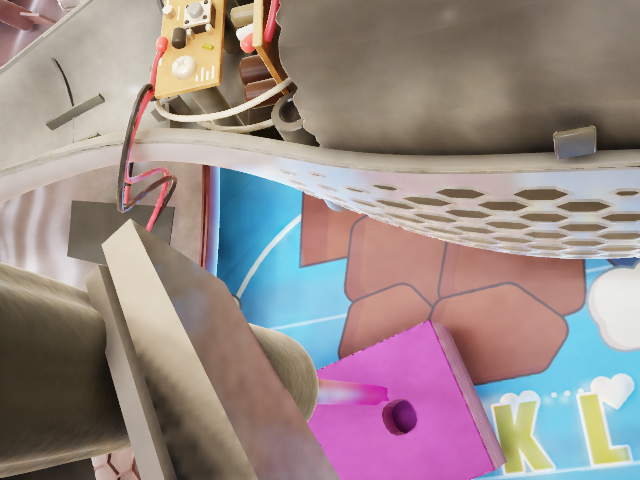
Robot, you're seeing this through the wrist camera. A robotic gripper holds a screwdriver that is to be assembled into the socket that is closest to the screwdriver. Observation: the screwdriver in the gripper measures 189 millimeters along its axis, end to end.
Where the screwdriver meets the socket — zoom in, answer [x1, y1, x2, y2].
[310, 320, 440, 450]
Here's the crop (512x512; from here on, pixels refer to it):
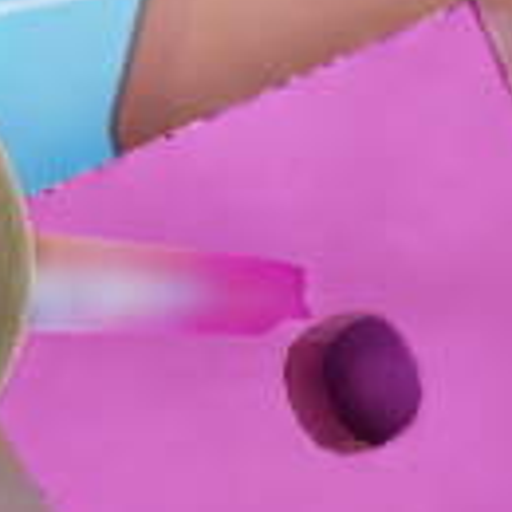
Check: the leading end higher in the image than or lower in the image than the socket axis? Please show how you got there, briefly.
Leading end at (298, 298), socket at (351, 382)
Gap along the axis ≈ 3.6 mm
Pushed straight in, it lands at (313, 298)
Its miss has a component of 83.8 px toward the top of the picture
Scale that way ≈ 15.77 px/mm
Offset = 83.8 / 15.77 = 5.3 mm
Answer: Higher
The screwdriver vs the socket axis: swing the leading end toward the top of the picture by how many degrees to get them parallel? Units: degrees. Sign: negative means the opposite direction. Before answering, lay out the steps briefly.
Leading end at (298, 298)
30 mm back along its center line: (159, 289)
If it were straight, that would be at (156, 298)
The difference has a component of 8.5 px toward the top of the picture
At about 18.62 px/mm, that's 8.5 / 18.62 = 0.5 mm
Its back end leans asin(0.5 / 30) = 1° that way, so its leading end points toward the bottom of the picture
Answer: 1
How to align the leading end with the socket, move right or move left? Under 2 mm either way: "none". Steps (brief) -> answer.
Leading end at (298, 298), socket at (351, 382)
Gap along the axis ≈ 3.6 mm
Pushed straight in, it lands at (313, 298)
Its miss has a component of 37.0 px left
Scale that way ≈ 14.98 px/mm
Offset = 37.0 / 14.98 = 2.5 mm
Answer: Right
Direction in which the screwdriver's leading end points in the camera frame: [0.34, 0.21, 0.92]
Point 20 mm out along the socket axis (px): (268, 391)
